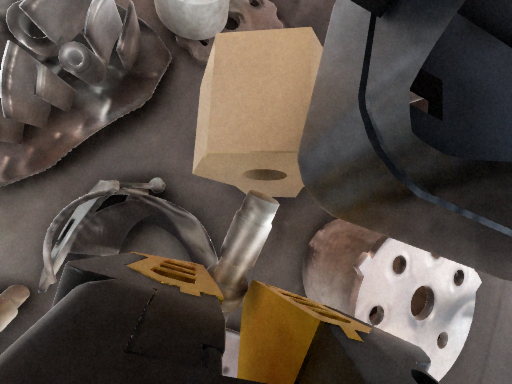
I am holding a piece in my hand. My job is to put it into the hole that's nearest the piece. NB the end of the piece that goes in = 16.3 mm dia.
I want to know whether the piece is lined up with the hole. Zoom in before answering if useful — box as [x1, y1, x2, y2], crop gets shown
[170, 130, 370, 330]
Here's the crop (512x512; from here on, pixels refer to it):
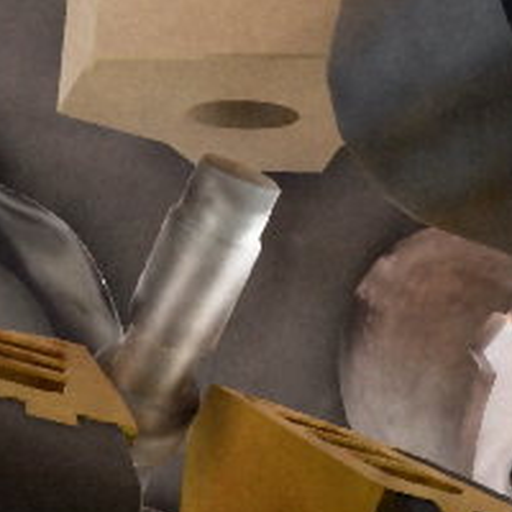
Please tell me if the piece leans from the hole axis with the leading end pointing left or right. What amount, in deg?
right, 22°
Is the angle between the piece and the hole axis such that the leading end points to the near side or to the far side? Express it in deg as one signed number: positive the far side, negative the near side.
-19
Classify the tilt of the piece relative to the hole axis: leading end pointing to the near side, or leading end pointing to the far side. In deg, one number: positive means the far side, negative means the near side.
-19
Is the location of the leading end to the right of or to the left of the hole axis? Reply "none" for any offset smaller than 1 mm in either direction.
none
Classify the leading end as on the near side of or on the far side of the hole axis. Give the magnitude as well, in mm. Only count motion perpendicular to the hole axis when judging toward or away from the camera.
near side, 2 mm
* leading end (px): (241, 170)
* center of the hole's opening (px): (242, 116)
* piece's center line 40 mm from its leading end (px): (147, 381)
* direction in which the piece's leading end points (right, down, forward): [0.40, -0.90, -0.16]
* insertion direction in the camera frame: [0.04, -0.98, 0.17]
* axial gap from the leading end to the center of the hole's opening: 9 mm
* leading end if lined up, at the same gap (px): (240, 172)
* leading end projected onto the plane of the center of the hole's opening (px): (243, 113)
